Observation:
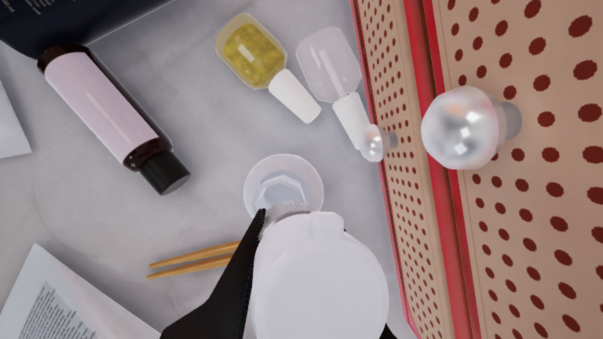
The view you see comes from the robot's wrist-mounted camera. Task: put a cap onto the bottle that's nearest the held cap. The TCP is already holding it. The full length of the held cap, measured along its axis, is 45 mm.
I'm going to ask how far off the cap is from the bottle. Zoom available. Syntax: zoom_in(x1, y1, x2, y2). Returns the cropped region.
zoom_in(160, 49, 450, 339)
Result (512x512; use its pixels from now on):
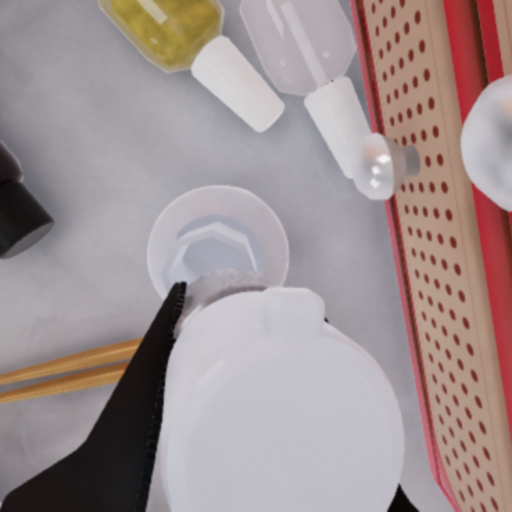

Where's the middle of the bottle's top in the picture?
(209, 277)

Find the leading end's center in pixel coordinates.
(230, 330)

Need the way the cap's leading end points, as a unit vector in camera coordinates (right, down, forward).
[-0.17, 0.01, 0.99]

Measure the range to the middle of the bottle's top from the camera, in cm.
8.9 cm

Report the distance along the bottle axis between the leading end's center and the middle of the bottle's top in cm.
Hard to tell from nearly end-on: about 0.2 to 1.3 cm. A side view would help.

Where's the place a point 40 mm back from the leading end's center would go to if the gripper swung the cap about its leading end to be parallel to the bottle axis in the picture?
(215, 463)

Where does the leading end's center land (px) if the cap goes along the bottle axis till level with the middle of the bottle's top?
(231, 322)

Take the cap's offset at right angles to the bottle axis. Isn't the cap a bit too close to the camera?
No

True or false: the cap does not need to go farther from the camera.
True

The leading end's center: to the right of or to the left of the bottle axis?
Right

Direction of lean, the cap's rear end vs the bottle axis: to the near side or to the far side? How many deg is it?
Near side, 6.3°

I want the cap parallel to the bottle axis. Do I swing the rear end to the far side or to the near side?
Far side

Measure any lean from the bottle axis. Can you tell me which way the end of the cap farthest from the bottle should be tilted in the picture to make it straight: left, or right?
Left

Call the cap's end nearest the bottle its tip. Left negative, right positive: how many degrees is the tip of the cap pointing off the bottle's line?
-8.3°

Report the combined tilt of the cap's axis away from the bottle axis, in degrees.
10.4°
